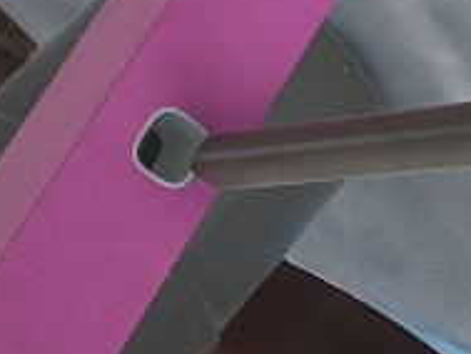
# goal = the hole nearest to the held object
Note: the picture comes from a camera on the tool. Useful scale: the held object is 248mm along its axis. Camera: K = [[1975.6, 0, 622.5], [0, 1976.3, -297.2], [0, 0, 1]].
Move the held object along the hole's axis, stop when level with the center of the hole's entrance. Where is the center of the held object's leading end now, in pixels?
[203, 162]
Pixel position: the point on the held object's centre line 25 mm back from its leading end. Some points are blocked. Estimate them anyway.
[320, 150]
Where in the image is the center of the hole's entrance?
[171, 147]
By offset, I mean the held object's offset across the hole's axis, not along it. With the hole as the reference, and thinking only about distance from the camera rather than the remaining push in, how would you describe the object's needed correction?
Closer to the camera
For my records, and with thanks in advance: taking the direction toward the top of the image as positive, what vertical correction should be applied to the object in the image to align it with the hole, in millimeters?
+1.9 mm
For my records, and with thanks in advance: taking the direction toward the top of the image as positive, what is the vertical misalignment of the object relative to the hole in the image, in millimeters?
-1.9 mm
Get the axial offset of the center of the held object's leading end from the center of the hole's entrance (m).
0.0034
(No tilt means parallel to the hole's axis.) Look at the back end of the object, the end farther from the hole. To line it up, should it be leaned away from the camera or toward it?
Toward it
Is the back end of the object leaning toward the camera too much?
No
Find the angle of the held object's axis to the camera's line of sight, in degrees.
28
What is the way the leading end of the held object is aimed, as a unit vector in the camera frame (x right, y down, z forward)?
[-0.63, 0.22, 0.75]
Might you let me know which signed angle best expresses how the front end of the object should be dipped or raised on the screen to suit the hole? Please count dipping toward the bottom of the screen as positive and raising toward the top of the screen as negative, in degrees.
-2°
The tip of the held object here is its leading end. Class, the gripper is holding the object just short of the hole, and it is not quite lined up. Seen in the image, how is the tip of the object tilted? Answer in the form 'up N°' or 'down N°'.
down 2°
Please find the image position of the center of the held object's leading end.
[212, 162]
